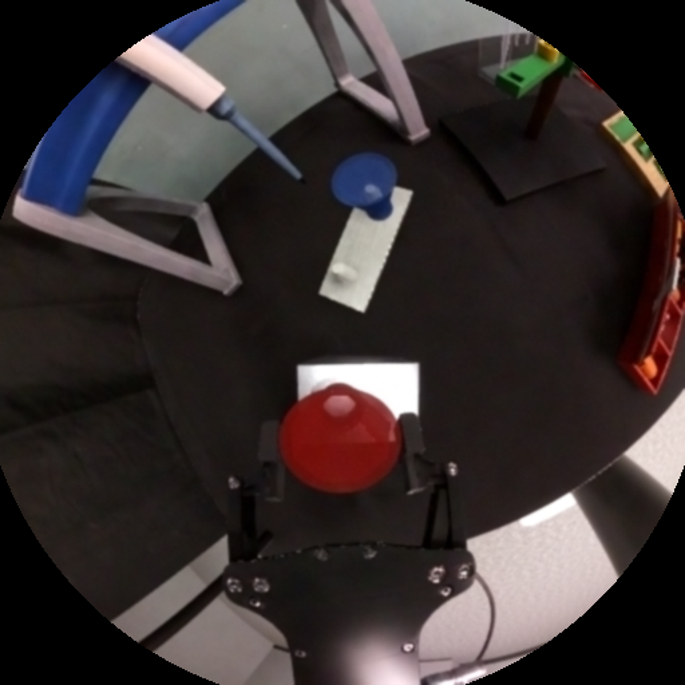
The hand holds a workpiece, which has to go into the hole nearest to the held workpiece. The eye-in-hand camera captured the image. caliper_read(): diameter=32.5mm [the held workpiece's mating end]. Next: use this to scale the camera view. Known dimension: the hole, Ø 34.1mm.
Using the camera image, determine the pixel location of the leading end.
(339, 402)
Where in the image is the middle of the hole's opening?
(335, 402)
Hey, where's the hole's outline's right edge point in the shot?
(361, 401)
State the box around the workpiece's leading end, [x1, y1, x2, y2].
[318, 382, 360, 421]
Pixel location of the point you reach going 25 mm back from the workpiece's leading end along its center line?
(339, 416)
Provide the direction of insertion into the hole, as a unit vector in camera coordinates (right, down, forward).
[-0.02, 0.03, 1.00]
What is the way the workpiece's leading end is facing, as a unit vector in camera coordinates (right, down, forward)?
[-0.02, -0.07, 1.00]
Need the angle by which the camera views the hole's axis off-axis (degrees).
12
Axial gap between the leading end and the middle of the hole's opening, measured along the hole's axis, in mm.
Unclear from nearly end-on: probably 0 to 7 mm. A look from the side would settle it.
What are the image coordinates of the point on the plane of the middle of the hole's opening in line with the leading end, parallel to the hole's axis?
(339, 401)
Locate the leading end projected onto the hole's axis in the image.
(335, 402)
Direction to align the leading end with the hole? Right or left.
Left
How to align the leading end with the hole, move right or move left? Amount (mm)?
3 mm left
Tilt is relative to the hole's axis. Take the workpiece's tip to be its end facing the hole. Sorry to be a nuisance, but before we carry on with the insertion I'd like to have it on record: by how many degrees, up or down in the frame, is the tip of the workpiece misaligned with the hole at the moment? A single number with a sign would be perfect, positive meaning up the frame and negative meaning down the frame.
+6°
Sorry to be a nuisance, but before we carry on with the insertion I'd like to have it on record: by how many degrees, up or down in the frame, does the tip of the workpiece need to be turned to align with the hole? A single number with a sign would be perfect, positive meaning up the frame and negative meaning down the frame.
-6°
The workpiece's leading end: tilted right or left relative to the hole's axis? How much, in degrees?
0 degrees
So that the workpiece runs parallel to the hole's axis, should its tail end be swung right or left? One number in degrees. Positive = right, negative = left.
0
